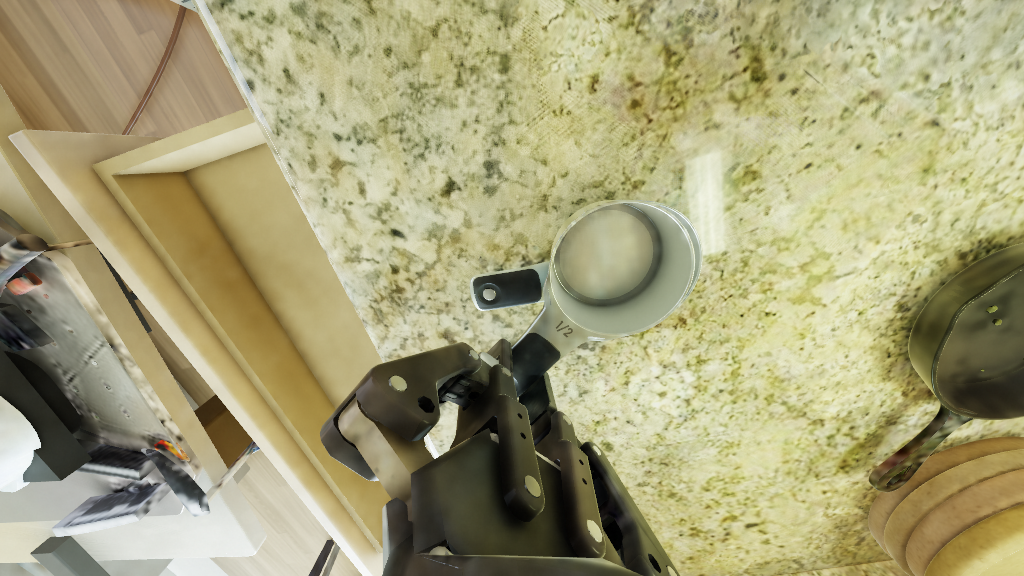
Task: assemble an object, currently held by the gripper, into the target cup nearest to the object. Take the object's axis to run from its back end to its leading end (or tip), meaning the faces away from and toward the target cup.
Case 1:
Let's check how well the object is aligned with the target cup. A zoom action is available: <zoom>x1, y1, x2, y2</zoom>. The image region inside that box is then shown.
<zoom>400, 60, 770, 430</zoom>
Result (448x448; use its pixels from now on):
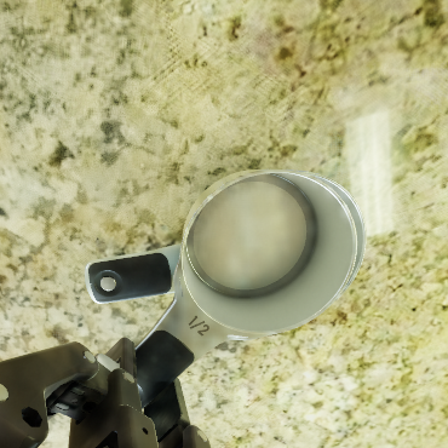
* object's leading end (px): (248, 237)
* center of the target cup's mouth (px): (282, 254)
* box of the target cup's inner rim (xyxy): [202, 175, 363, 323]
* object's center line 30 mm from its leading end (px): (264, 255)
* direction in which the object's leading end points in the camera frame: [0.06, -0.34, 0.94]
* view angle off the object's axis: 19 degrees
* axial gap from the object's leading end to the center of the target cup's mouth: 8.0 mm
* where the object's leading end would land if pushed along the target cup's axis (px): (244, 233)
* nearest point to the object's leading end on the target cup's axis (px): (287, 259)
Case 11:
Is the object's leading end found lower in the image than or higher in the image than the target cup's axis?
higher
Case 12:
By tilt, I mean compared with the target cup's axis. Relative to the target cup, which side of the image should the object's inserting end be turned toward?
Left
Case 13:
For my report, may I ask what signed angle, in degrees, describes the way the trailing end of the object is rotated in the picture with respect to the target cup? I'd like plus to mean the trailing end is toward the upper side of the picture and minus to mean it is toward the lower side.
+2°
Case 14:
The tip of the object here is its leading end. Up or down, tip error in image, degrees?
Down 2°
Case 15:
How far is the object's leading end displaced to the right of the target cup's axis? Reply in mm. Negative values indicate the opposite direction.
-21.1
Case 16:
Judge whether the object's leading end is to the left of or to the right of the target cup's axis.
left
